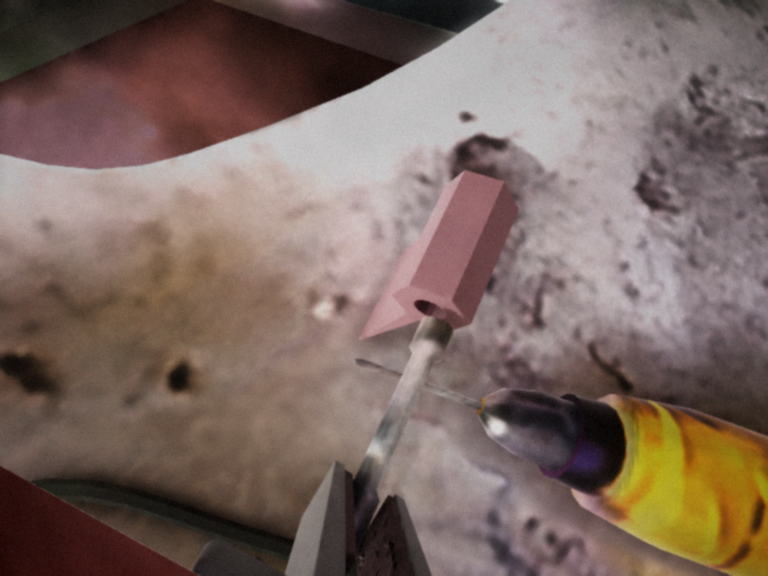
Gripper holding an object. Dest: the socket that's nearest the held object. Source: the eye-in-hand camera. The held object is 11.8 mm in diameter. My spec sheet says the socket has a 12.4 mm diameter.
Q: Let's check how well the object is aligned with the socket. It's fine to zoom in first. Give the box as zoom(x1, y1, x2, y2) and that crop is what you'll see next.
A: zoom(350, 260, 540, 450)
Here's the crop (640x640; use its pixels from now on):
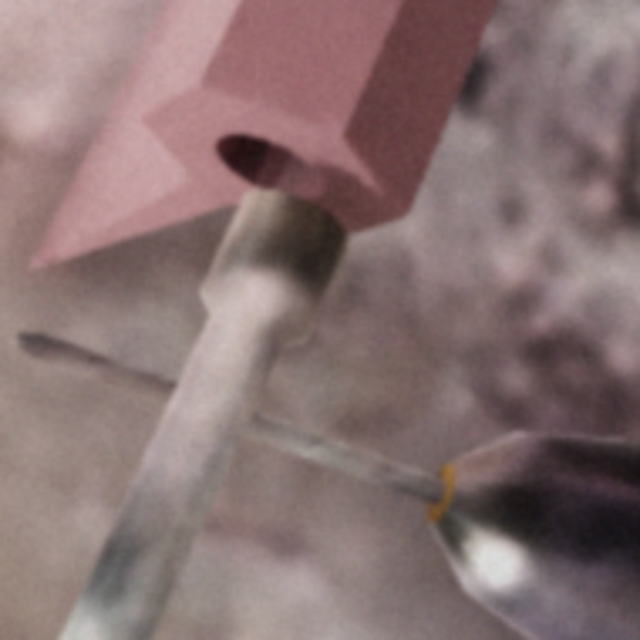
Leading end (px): [296, 220]
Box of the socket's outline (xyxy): [215, 134, 325, 199]
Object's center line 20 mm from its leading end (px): [219, 389]
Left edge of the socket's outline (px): [215, 143]
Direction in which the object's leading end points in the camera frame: [0.42, -0.81, 0.41]
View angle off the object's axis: 66.9°
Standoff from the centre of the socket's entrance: 5.7 mm
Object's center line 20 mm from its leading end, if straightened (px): [220, 390]
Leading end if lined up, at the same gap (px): [249, 212]
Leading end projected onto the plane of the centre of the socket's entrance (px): [316, 175]
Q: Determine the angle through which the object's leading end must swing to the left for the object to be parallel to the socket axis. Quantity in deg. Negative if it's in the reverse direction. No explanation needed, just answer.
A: 0.4
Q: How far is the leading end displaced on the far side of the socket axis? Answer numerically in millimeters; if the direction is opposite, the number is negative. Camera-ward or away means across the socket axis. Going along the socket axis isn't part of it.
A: -3.2
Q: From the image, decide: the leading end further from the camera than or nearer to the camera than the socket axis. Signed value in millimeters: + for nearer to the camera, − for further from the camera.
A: 3.2
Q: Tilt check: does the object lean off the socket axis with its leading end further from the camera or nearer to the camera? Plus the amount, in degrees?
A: Further, 0.7°
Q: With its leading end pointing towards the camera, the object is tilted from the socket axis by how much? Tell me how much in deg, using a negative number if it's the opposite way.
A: -0.7
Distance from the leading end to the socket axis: 5.8 mm
